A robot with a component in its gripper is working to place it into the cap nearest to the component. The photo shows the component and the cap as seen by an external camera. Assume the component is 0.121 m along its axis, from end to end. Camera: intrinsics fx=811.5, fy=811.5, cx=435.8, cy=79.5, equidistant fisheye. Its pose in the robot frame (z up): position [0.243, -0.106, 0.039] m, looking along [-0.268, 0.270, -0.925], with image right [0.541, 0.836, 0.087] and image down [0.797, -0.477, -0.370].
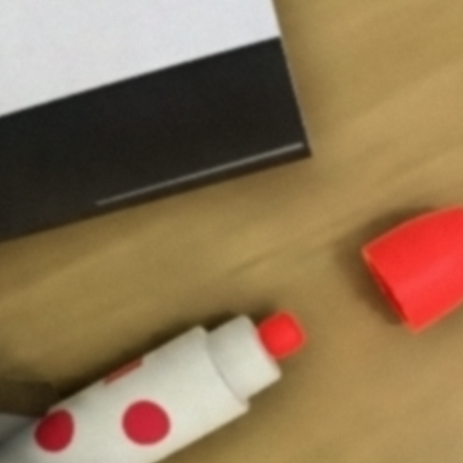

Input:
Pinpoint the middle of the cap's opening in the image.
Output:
(388, 290)
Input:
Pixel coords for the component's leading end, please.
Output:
(298, 325)
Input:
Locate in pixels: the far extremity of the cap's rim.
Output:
(385, 292)
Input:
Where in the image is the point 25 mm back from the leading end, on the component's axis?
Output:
(176, 394)
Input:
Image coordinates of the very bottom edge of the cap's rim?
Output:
(408, 323)
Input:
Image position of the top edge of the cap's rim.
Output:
(367, 257)
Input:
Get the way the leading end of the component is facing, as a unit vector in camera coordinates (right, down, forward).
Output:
[0.84, -0.48, 0.27]
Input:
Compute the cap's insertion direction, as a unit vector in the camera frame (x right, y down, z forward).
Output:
[0.84, -0.48, 0.27]
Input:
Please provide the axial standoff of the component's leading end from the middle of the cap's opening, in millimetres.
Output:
16.5
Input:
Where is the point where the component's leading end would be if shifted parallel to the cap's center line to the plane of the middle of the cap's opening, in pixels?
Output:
(378, 276)
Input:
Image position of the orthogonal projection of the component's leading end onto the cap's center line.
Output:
(306, 339)
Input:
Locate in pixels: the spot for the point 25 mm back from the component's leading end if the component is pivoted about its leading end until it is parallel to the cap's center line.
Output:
(176, 395)
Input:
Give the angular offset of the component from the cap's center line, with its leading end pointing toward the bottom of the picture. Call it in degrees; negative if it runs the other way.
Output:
0.1
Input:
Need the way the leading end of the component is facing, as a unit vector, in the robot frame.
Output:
[0.00, 1.00, 0.00]
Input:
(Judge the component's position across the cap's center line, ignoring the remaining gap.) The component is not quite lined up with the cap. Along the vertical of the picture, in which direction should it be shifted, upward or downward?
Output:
Downward
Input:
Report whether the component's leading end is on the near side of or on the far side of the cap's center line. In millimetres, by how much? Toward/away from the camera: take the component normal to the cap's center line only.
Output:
Can't tell exactly from this view: probably between 5.0 mm to the near side and 12.0 mm to the far side. A closer look or another angle would help.
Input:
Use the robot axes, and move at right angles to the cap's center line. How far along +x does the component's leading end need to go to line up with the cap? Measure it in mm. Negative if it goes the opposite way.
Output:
3.0
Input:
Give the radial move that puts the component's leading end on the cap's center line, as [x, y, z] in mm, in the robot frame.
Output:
[3.0, 0.0, 0.9]
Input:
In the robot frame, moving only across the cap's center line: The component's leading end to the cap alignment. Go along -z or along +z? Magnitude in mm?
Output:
Unclear from this view: probably between 7.0 mm -z and 5.0 mm +z. A closer look or another angle would help.
